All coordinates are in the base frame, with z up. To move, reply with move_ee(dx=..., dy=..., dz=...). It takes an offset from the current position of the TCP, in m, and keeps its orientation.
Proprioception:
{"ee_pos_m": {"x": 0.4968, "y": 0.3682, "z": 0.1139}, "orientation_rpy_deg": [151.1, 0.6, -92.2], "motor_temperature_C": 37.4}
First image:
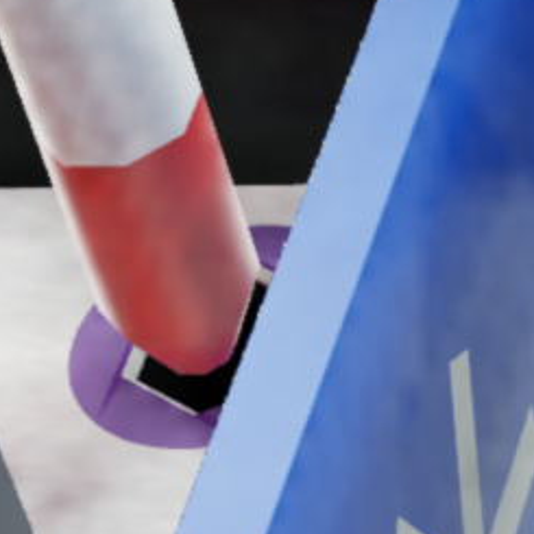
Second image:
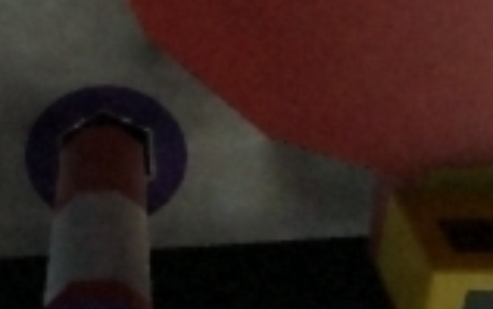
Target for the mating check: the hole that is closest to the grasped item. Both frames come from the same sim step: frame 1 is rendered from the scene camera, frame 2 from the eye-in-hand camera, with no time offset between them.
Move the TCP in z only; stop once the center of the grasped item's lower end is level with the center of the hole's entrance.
move_ee(dx=0.0000, dy=0.0000, dz=-0.0029)
